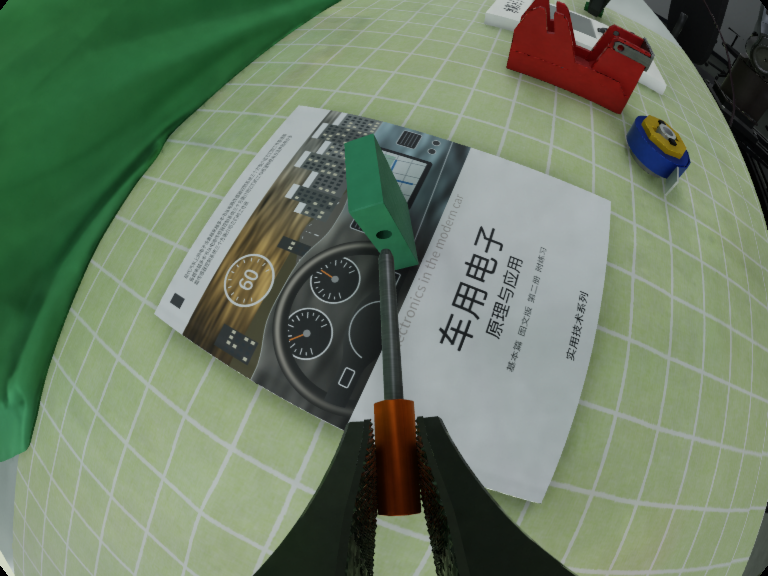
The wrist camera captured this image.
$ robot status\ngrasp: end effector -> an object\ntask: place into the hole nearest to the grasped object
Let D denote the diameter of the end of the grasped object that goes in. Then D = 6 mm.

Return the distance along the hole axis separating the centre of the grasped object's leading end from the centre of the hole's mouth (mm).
9.1
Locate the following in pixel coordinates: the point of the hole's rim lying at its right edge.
[392, 233]
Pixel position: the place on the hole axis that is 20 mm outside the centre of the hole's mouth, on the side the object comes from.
[389, 278]
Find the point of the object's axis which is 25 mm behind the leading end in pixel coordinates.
[388, 306]
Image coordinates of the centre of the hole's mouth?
[384, 234]
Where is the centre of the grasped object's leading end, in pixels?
[385, 251]
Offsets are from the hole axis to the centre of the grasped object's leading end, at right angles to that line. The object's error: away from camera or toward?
Toward the camera.
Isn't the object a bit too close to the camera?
Yes
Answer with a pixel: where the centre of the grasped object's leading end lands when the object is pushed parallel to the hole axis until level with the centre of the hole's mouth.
[383, 232]
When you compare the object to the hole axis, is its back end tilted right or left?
Left
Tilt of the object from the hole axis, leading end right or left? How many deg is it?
3° right
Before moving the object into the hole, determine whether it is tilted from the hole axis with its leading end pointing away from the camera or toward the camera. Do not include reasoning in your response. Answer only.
Away
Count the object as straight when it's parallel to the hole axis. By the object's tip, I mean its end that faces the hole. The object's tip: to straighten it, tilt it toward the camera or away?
Toward, by 11°.
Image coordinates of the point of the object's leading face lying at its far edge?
[386, 255]
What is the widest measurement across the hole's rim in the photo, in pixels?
16
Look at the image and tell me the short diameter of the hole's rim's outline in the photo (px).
9
